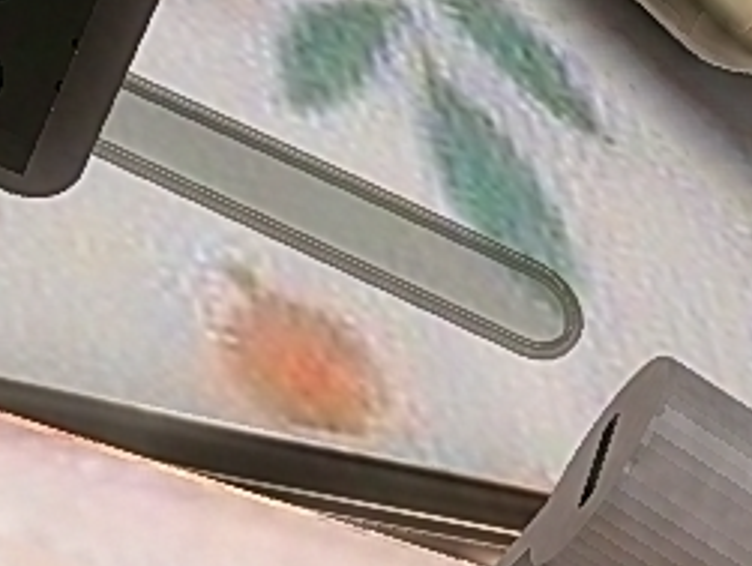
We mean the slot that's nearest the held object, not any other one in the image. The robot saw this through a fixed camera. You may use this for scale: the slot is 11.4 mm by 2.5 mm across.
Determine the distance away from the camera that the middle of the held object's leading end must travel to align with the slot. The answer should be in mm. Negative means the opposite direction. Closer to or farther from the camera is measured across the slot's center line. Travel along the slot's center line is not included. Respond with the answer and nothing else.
-4.2
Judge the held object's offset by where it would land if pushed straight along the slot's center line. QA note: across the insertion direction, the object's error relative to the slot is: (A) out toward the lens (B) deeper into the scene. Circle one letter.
B
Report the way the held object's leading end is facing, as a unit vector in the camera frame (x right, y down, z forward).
[0.90, 0.37, 0.21]
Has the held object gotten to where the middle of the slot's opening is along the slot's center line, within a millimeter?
no
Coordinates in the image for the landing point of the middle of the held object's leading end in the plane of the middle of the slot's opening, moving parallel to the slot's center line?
(643, 371)
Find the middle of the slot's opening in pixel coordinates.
(598, 460)
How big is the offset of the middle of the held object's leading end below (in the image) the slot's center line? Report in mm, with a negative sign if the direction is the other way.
-8.1
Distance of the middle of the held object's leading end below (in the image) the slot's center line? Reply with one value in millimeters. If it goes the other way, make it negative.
-8.1
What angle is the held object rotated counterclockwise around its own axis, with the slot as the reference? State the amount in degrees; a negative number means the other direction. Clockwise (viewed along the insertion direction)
-2
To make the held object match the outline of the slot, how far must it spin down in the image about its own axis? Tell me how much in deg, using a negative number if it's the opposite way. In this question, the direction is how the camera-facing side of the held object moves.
-2
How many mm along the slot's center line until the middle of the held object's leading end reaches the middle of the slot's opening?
6.3 mm
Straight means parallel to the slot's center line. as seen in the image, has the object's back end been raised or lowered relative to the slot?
it's been lowered.
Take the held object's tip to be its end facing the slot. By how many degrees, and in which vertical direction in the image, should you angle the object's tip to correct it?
8° down
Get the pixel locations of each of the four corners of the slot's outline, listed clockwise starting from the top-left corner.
(620, 409), (591, 495), (575, 513), (604, 426)
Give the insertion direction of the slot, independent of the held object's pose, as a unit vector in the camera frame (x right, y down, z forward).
[0.84, 0.51, 0.20]
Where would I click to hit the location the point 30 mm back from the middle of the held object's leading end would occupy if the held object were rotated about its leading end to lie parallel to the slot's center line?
(272, 132)
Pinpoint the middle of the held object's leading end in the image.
(580, 331)
